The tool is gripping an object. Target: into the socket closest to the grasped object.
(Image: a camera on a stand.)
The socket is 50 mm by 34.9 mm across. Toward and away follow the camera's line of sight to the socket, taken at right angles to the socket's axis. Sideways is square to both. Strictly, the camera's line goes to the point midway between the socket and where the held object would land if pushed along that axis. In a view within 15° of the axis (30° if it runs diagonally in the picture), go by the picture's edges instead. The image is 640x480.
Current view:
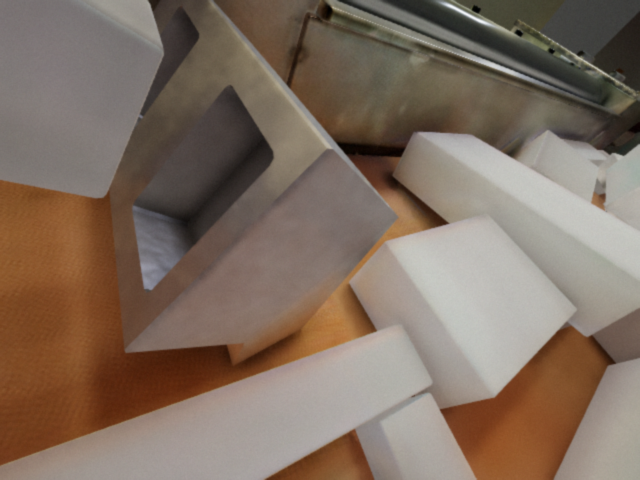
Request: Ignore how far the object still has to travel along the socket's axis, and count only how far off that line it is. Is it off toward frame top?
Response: Yes

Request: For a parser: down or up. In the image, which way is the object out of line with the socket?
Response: up

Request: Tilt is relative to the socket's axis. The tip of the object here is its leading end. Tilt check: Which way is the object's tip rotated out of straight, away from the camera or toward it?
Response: The tip is rotated 5° toward the camera.

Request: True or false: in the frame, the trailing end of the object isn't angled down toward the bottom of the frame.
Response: False

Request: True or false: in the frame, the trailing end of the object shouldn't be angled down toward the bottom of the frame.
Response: True

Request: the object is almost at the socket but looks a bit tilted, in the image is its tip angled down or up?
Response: its tip is angled up.

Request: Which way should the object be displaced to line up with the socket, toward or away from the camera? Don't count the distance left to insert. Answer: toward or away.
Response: toward

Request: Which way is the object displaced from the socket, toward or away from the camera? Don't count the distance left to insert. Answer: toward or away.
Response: away
